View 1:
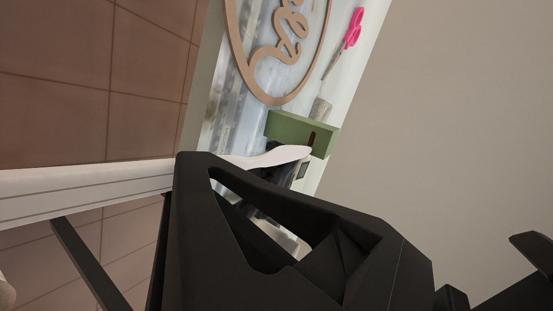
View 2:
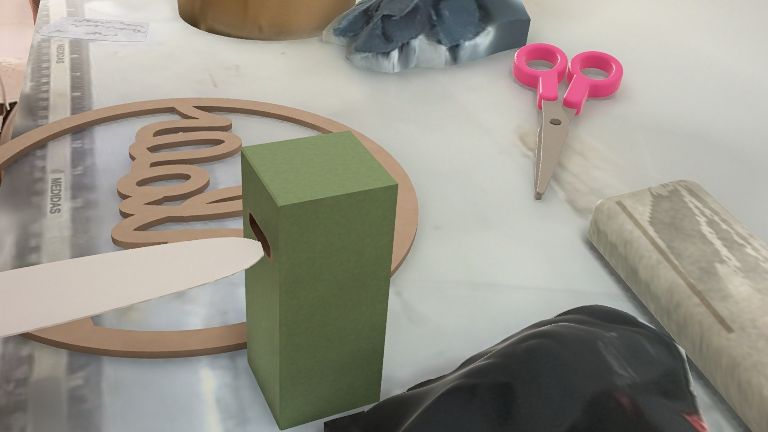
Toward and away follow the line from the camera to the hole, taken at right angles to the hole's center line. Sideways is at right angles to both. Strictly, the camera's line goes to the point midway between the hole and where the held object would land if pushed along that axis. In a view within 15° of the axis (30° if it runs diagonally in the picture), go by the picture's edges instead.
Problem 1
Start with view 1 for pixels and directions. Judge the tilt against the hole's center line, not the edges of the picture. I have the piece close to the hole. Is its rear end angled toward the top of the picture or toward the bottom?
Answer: Top
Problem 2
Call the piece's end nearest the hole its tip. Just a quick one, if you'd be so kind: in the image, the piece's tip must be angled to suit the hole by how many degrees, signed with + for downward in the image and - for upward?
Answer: -8.8°
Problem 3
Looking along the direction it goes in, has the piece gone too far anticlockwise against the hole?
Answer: No
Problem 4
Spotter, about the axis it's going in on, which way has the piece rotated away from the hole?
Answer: Clockwise
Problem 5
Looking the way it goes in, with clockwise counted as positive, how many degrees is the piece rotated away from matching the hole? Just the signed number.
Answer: +13.1
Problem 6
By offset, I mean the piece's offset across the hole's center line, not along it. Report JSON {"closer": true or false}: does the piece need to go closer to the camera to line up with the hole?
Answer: {"closer": true}
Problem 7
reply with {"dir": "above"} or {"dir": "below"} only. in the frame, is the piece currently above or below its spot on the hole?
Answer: {"dir": "below"}
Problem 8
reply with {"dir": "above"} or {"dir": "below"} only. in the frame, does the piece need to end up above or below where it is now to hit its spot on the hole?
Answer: {"dir": "above"}
